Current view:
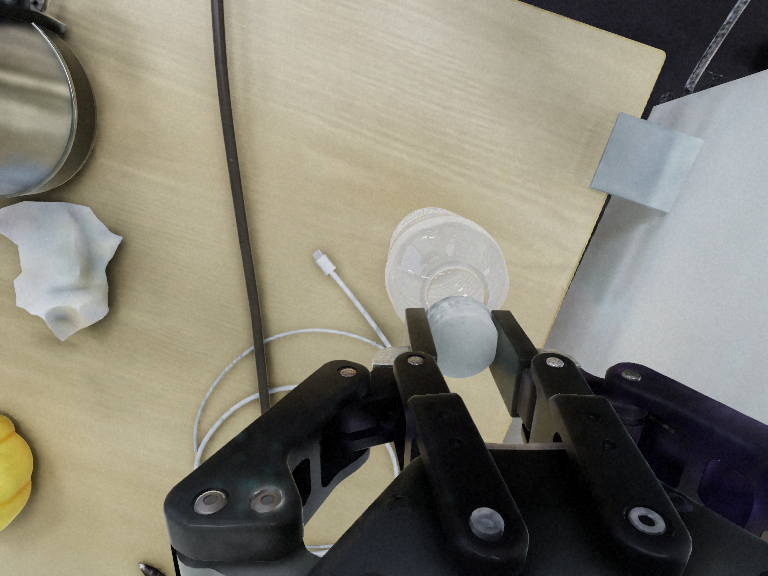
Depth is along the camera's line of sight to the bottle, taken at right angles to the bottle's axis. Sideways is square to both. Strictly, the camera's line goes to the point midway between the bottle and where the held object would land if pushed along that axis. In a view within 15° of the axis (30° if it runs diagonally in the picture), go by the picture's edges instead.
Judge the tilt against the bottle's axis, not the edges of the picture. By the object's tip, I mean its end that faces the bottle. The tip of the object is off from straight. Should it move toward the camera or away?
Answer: away
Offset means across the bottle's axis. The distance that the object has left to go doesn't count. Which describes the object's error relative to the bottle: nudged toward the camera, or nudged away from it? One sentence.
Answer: It's nudged away from the camera.
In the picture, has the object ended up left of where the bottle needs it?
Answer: Yes
